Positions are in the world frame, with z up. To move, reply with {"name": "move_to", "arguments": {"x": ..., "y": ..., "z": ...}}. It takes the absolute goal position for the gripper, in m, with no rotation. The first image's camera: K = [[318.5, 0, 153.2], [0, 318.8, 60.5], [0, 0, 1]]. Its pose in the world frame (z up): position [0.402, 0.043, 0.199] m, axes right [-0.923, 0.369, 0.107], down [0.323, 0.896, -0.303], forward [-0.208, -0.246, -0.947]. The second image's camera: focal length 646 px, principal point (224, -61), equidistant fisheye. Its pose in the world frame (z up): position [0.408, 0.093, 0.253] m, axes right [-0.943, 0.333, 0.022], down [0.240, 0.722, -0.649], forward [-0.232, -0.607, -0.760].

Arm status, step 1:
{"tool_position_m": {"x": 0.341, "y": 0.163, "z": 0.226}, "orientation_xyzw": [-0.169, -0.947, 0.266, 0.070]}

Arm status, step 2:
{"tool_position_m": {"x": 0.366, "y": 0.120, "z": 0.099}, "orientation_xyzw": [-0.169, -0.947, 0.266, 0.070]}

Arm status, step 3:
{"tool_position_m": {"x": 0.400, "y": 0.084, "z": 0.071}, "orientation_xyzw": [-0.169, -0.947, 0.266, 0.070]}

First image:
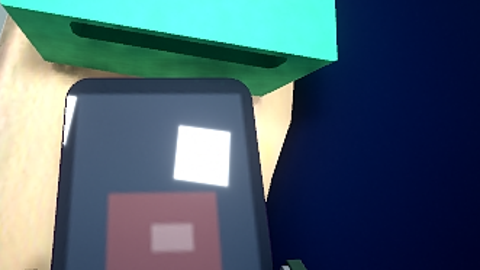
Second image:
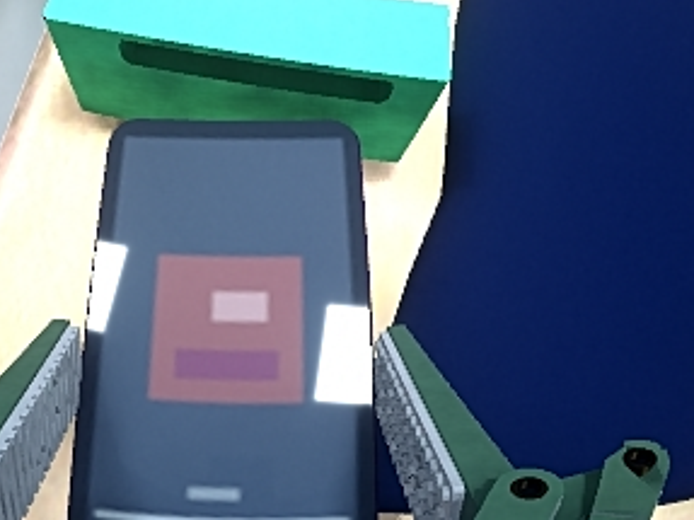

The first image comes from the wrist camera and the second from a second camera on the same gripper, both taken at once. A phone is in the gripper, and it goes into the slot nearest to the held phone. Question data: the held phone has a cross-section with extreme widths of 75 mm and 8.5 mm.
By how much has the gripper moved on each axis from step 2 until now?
{"x": 0.034, "y": -0.036, "z": -0.028}
